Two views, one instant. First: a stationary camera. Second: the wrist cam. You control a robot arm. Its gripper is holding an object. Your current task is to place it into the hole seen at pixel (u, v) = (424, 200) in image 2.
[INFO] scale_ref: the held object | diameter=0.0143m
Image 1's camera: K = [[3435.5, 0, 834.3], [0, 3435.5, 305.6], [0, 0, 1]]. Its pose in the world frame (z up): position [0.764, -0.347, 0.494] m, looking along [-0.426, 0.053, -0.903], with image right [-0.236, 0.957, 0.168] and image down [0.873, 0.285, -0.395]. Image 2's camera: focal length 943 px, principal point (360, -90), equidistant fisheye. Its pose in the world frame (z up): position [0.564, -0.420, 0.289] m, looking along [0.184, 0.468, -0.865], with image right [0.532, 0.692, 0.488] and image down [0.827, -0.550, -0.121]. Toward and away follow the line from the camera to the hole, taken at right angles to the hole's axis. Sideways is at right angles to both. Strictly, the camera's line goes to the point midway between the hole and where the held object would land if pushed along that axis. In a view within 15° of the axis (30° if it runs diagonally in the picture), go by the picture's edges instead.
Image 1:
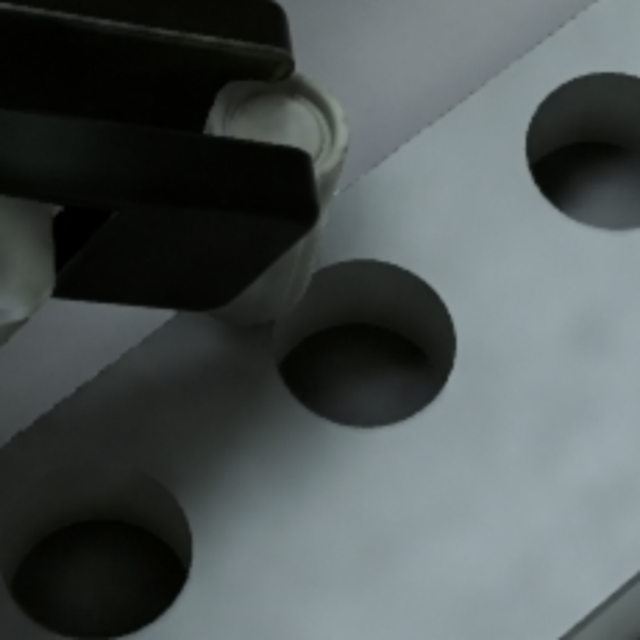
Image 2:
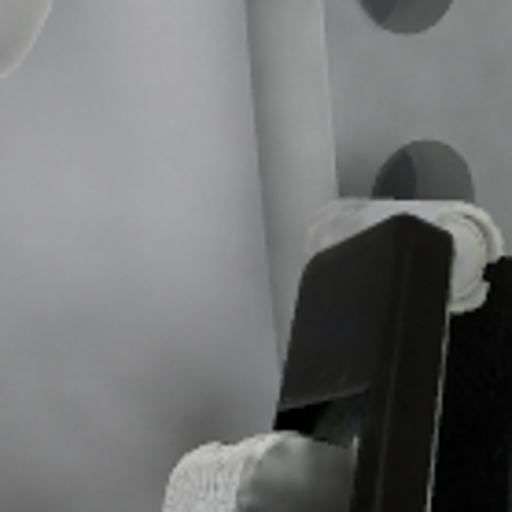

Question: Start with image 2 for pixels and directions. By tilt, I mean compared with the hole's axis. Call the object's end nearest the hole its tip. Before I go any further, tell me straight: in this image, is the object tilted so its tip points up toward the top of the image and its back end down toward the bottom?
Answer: No
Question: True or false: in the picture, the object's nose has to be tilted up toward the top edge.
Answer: True
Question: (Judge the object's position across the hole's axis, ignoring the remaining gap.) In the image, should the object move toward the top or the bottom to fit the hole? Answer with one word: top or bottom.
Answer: top
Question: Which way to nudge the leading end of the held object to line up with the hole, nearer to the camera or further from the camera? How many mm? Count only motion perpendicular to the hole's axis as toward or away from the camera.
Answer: further, 11.0 mm
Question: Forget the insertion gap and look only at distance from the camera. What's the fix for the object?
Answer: Move it away from the camera.
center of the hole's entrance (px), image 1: (364, 342)
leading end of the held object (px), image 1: (241, 263)
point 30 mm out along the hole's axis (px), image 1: (378, 219)
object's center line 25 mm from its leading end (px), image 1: (275, 141)
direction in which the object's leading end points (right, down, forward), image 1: [-0.28, 0.45, 0.85]
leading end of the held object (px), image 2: (346, 247)
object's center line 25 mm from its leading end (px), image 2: (447, 257)
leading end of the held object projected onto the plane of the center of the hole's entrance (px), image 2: (342, 246)
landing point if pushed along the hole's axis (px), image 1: (240, 268)
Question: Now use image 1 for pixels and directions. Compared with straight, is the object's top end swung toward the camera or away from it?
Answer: The top end is swung away from the camera.
